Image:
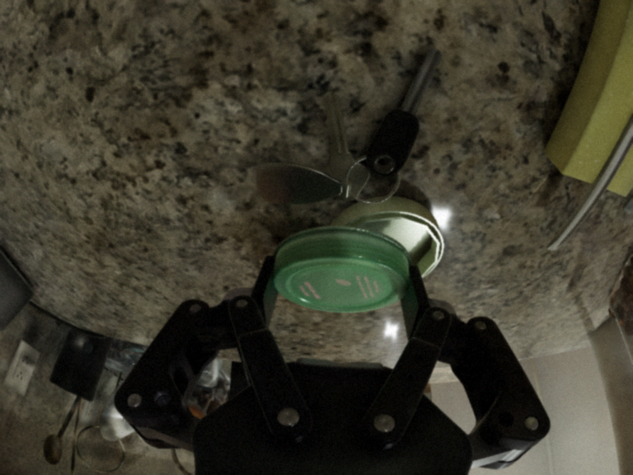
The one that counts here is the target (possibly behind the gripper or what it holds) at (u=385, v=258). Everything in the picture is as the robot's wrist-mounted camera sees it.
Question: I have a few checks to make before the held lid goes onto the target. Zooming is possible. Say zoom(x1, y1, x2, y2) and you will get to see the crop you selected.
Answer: zoom(200, 40, 570, 410)
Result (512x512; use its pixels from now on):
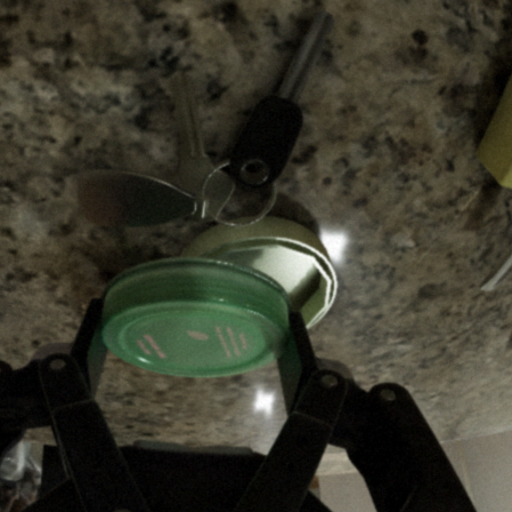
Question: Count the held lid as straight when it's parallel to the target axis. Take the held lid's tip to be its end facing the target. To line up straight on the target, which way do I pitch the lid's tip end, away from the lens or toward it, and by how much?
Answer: Away from the lens, 10°
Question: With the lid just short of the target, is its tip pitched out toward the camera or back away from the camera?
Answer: Out toward the camera
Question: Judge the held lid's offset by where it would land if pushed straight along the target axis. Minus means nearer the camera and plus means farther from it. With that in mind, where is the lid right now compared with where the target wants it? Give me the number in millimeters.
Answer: -7.2 mm
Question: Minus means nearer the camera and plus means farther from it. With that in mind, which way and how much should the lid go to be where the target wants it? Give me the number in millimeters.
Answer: +7.2 mm
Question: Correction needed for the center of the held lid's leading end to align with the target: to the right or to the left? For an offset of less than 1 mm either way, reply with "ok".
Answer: Right
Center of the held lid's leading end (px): (195, 311)
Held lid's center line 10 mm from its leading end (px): (194, 335)
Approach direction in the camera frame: [0.05, -0.72, 0.69]
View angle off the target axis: 51°
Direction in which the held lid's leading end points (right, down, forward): [0.08, -0.83, 0.55]
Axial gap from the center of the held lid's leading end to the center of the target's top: 8.4 mm
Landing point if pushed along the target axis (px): (195, 295)
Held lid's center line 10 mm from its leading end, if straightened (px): (195, 333)
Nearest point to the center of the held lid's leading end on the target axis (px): (258, 318)
